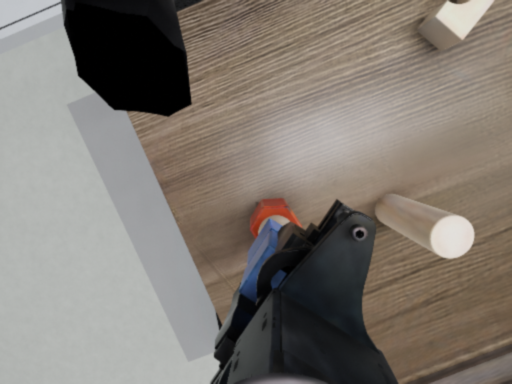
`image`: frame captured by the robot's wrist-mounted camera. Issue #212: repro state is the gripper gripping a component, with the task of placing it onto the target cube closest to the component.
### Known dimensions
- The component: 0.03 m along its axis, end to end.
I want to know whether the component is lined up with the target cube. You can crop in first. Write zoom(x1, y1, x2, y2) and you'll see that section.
zoom(210, 180, 350, 320)
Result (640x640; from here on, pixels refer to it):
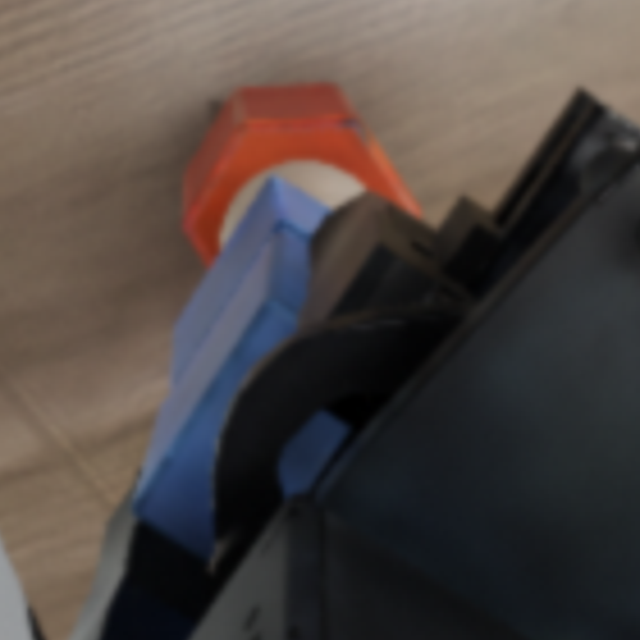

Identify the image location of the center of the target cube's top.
(311, 360)

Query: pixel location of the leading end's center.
(312, 381)

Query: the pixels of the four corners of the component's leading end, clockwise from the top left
(276, 225), (472, 349), (347, 532), (155, 411)

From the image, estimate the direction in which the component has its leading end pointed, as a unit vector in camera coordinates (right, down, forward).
[0.07, -0.12, 0.99]

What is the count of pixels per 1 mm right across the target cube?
7.4

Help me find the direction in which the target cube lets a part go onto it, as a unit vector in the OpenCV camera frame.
[-0.01, -0.13, 0.99]

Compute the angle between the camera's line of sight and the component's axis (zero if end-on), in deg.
20°

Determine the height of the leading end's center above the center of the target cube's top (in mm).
12.0 mm

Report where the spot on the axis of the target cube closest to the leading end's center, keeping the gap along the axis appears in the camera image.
(318, 393)

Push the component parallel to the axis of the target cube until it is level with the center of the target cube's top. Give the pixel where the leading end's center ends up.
(305, 349)

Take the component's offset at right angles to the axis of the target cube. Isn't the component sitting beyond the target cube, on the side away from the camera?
No

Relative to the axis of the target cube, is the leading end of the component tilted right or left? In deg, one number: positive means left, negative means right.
-4

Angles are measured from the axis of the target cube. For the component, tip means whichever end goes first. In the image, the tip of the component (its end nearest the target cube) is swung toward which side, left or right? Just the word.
right

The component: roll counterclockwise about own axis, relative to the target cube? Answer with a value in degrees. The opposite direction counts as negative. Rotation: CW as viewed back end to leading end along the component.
0
